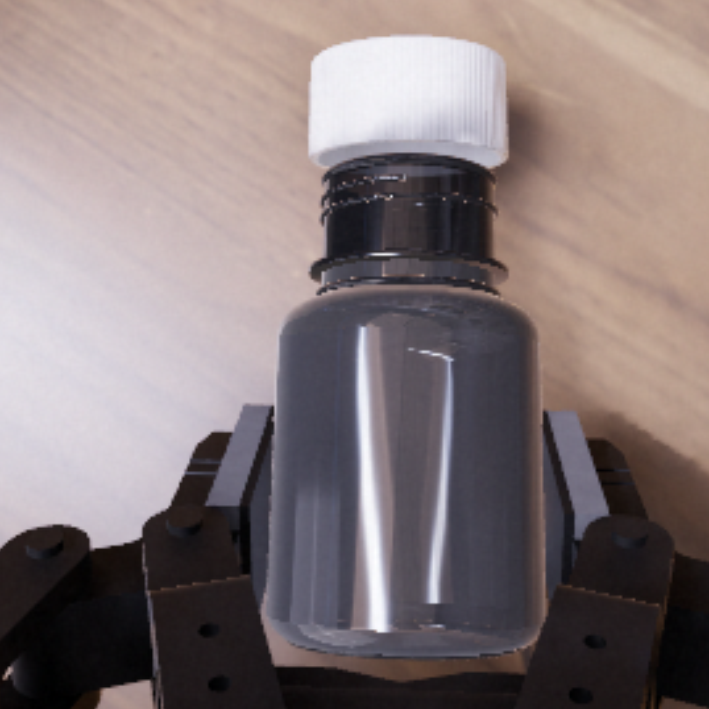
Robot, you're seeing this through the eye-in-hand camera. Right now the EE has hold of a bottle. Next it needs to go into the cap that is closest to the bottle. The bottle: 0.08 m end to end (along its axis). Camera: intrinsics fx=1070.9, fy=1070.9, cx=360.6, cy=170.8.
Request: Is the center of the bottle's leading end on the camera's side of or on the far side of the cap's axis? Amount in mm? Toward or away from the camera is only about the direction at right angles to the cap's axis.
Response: Can't tell exactly from this view: probably between 5 mm to the camera's side and 6 mm to the far side. A closer look or another angle would help.
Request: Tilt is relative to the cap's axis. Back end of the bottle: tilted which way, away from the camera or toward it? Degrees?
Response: Toward the camera, 6°
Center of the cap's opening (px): (408, 159)
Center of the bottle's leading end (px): (408, 177)
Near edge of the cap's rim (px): (408, 140)
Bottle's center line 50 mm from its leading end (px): (407, 454)
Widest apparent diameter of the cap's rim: 181 px
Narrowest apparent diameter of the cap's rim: 35 px
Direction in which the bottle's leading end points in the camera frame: [0.02, -0.96, 0.29]
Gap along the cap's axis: 3 mm
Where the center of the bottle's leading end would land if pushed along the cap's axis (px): (408, 161)
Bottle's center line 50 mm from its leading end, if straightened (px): (409, 454)
